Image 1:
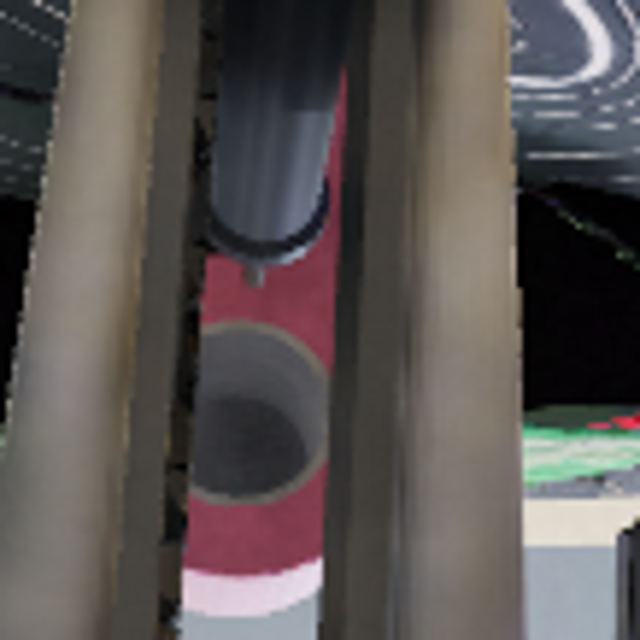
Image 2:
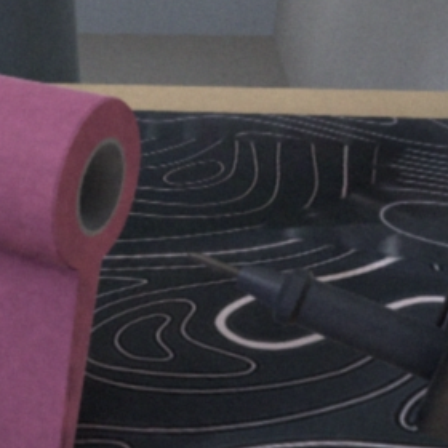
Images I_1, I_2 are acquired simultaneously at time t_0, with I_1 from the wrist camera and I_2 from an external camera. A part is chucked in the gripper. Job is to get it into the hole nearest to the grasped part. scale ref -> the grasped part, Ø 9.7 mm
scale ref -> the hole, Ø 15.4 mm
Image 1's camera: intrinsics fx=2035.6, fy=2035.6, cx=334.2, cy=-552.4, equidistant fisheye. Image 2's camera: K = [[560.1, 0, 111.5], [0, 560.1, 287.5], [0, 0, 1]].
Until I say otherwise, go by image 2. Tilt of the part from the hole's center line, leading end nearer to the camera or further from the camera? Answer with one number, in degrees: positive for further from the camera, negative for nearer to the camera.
-4
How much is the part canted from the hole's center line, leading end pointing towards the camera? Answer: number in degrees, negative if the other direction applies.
4
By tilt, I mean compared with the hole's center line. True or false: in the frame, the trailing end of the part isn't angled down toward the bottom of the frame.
False
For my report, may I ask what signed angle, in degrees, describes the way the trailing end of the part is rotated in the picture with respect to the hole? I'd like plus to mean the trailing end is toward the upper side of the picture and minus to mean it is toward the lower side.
-6°
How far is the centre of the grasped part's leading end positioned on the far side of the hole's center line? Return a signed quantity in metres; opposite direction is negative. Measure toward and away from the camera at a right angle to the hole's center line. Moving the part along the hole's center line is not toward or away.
0.0046
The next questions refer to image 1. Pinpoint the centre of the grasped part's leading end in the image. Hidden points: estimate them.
(252, 285)
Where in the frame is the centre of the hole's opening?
(239, 412)
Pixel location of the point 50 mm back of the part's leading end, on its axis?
(285, 12)
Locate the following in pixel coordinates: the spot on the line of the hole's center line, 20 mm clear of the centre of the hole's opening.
(242, 373)
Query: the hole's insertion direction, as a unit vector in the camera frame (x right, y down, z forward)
[-0.06, 0.59, 0.80]
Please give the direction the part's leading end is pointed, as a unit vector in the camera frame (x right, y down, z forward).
[-0.07, 0.68, 0.73]
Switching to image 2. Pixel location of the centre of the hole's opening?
(102, 188)
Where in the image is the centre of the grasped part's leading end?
(185, 252)
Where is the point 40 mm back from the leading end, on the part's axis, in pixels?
(426, 351)
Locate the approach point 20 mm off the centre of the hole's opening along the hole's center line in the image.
(210, 216)
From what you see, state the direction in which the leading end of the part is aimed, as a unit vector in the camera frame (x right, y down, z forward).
[-0.87, -0.39, 0.30]
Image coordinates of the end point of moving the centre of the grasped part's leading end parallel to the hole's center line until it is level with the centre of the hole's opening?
(102, 227)
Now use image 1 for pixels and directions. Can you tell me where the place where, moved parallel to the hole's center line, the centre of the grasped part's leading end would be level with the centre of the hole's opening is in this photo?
(249, 325)
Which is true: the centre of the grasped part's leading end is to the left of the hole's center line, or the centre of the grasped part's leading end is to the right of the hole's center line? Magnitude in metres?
Right, 0.0008 m
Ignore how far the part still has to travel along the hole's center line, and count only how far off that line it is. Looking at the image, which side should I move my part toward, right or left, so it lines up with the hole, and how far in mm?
Left, 0.8 mm
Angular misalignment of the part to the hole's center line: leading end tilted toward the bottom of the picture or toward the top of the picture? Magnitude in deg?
Down, 7°
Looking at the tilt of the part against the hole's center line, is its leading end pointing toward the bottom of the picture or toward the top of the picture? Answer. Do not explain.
Down
